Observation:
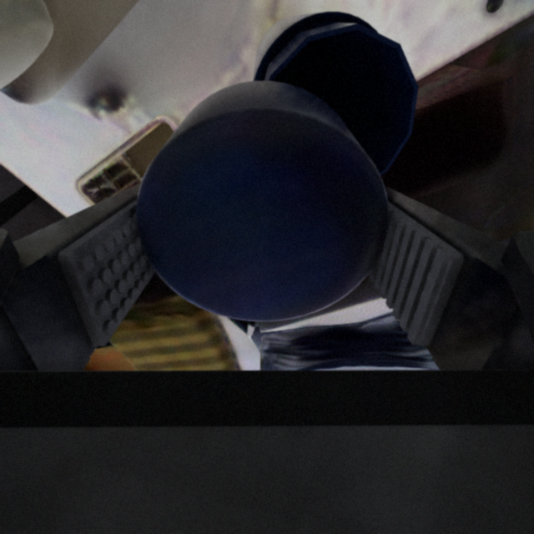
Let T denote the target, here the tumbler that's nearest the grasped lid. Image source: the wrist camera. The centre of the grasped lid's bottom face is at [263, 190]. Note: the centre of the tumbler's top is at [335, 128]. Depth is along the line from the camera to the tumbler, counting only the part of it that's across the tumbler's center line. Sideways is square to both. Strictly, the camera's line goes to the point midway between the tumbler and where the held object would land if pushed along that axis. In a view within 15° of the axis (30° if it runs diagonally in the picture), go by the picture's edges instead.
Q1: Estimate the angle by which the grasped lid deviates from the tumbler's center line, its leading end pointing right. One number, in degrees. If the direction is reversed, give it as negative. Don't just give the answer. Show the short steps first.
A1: Leading end at [263, 190]
30 mm back along its center line: [263, 241]
If it were straight, that would be at [264, 240]
The difference has a component of 1.4 px left
At about 3.54 px/mm, that's 1.4 / 3.54 = 0.4 mm
Its back end leans asin(0.4 / 30) = 1° that way, so its leading end points right
Answer: 1
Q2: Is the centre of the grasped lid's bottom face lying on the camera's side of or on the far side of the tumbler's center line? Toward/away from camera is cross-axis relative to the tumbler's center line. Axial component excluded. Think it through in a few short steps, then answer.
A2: Leading end at [263, 190], tumbler at [335, 128]
Gap along the axis ≈ 21.2 mm
Pushed straight on, it lands at [263, 167]
Its miss has a component of 10.8 px away from the camera
Scale that way ≈ 2.53 px/mm
Offset = 10.8 / 2.53 = 4.3 mm
Answer: far side
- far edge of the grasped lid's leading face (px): [290, 257]
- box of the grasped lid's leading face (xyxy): [168, 80, 358, 260]
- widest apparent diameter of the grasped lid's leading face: 190 px
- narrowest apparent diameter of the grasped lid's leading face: 180 px
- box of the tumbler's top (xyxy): [257, 23, 416, 199]
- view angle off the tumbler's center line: 20°
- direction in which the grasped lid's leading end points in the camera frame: [-0.01, -0.67, 0.74]
